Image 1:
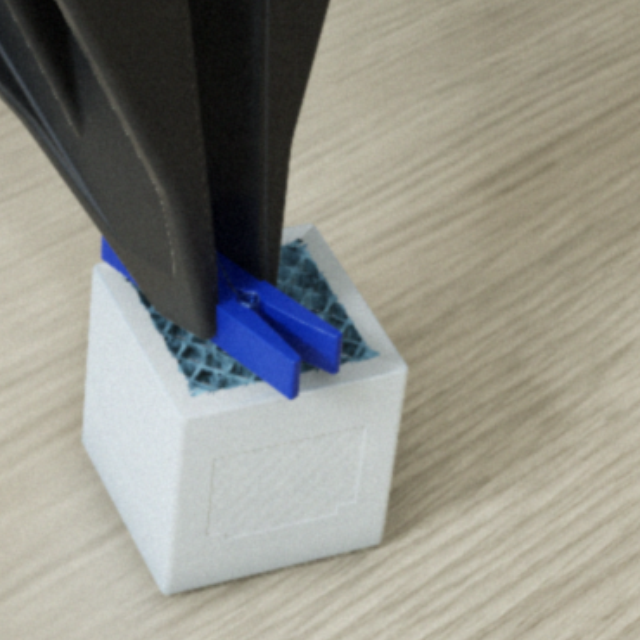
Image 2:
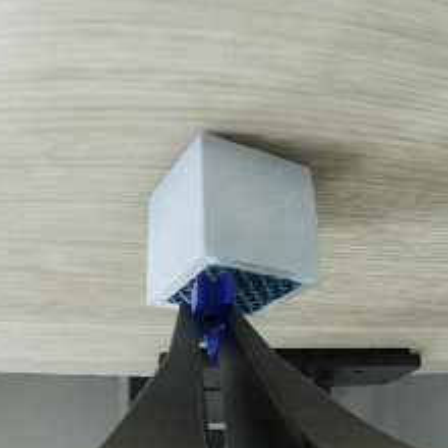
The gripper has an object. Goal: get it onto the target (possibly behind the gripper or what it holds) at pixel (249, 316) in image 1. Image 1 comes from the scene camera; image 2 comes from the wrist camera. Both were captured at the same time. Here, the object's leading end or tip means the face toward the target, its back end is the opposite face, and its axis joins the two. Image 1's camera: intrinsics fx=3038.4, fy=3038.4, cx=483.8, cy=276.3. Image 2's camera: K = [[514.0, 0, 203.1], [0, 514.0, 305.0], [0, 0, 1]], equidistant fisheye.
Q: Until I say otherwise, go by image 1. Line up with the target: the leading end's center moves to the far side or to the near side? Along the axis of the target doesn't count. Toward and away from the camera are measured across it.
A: Far side
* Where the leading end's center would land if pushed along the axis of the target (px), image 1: (212, 338)
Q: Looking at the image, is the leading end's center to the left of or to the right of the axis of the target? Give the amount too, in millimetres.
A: 5.4 mm left
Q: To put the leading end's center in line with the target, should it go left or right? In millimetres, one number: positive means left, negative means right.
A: -5.4
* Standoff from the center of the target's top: 4.3 mm
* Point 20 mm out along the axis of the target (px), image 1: (260, 217)
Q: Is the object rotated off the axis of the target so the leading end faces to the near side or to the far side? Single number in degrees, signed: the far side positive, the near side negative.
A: -0.8
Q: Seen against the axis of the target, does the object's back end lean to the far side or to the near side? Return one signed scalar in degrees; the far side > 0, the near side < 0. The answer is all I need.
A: +0.8
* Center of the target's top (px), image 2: (232, 292)
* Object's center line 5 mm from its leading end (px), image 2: (204, 322)
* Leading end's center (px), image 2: (204, 306)
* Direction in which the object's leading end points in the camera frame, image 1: [-0.10, 0.78, 0.62]
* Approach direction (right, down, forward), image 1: [-0.13, 0.77, 0.62]
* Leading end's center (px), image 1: (214, 317)
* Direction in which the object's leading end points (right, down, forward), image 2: [-0.01, -0.93, 0.38]
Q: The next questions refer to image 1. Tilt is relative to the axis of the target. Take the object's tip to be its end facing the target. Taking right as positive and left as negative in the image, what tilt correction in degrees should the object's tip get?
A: -2.1°
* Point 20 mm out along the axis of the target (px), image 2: (235, 359)
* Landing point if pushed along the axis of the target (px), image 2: (204, 292)
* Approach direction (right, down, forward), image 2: [-0.02, -0.94, 0.35]
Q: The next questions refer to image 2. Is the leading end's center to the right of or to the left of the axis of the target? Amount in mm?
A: 8.2 mm left
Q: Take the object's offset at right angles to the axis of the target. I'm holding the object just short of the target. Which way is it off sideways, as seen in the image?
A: Left.
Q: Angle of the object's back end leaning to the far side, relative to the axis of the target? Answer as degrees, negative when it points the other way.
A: -2.1
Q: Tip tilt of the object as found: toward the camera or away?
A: As found, the tip is tilted 2.1° away from the camera.
